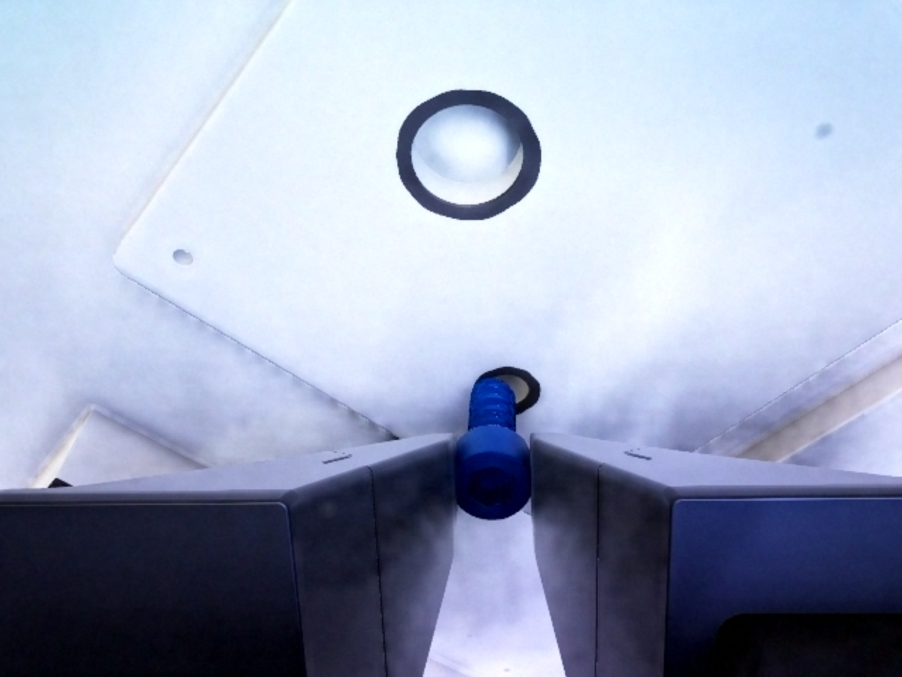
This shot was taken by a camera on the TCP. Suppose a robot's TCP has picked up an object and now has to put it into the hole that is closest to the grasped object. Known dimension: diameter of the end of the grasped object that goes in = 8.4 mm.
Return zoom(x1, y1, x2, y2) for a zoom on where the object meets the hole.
zoom(360, 280, 600, 520)
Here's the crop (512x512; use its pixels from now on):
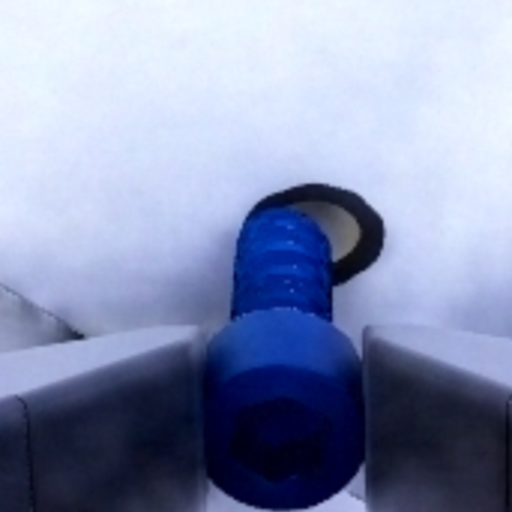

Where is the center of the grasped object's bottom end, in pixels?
(283, 249)

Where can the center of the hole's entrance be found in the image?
(311, 237)

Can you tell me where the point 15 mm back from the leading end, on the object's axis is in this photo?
(284, 337)

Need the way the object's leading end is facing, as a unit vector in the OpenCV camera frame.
[0.04, -0.40, 0.92]

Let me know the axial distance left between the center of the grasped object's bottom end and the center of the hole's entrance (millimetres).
3.8

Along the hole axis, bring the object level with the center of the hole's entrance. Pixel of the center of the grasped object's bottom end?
(283, 218)

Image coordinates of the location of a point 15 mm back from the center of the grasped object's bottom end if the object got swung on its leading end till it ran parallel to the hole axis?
(285, 379)

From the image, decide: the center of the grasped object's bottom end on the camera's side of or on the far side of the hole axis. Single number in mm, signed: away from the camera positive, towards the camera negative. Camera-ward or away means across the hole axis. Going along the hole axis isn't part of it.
-2.3

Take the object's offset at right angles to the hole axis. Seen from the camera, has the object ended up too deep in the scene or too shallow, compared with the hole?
Too shallow

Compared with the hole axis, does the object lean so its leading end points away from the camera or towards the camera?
Away
